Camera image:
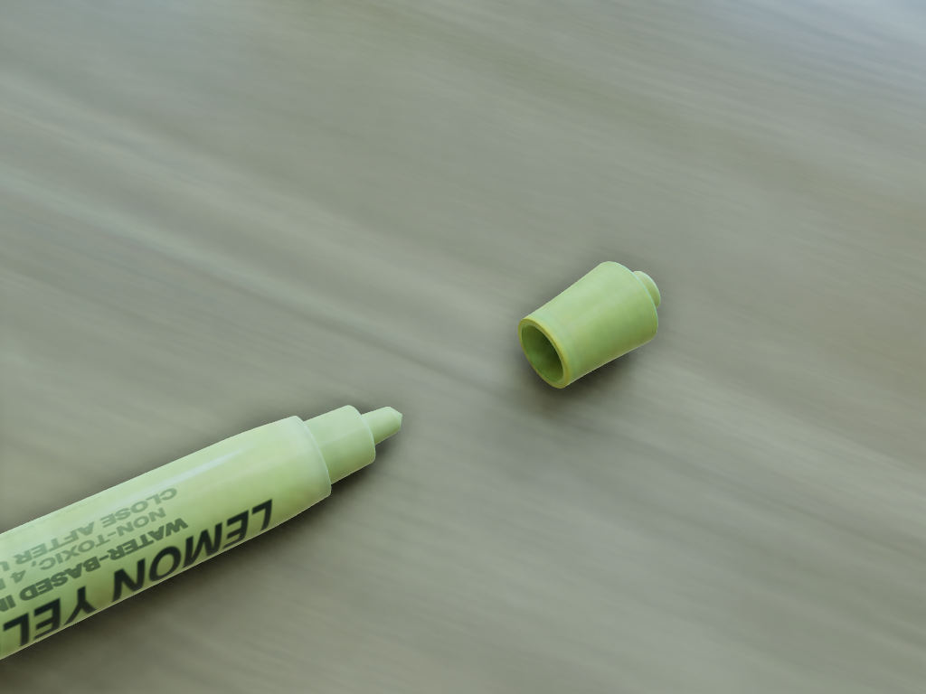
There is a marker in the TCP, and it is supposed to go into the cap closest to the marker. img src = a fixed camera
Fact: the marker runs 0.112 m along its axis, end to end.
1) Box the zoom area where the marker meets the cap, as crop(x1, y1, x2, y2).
crop(150, 180, 640, 670)
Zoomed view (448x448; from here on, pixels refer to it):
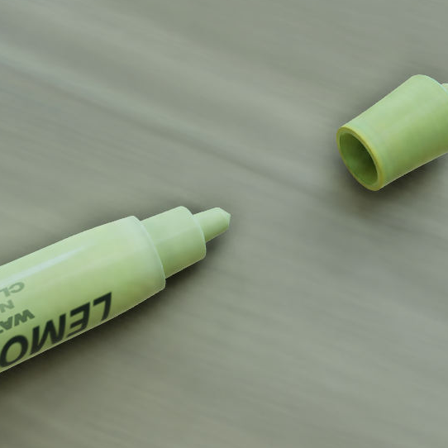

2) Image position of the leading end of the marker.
(230, 214)

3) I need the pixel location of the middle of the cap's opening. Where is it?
(358, 159)

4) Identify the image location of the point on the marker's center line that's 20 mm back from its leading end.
(143, 253)

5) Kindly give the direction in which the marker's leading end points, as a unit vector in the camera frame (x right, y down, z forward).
[0.84, -0.36, 0.42]

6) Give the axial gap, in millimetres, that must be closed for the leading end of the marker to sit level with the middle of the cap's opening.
28.7 mm

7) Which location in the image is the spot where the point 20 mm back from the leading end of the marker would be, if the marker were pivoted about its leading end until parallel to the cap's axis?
(147, 265)

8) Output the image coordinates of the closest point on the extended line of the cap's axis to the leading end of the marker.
(247, 227)

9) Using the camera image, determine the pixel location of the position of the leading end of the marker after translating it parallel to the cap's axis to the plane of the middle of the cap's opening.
(338, 149)

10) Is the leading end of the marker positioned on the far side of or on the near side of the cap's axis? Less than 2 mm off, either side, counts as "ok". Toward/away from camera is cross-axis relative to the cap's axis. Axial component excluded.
far side

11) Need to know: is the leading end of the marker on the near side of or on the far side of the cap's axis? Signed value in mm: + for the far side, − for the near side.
6.5

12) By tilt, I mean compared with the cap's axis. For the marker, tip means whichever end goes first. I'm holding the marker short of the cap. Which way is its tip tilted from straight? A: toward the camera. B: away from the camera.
B

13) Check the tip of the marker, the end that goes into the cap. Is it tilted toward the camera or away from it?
Away from it

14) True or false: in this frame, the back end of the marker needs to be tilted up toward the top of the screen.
False

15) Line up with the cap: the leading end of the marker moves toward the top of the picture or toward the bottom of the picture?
down

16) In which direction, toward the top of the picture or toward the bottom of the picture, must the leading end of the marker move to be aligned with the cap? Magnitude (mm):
4.1 mm down

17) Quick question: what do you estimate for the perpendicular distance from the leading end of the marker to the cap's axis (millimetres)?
7.7
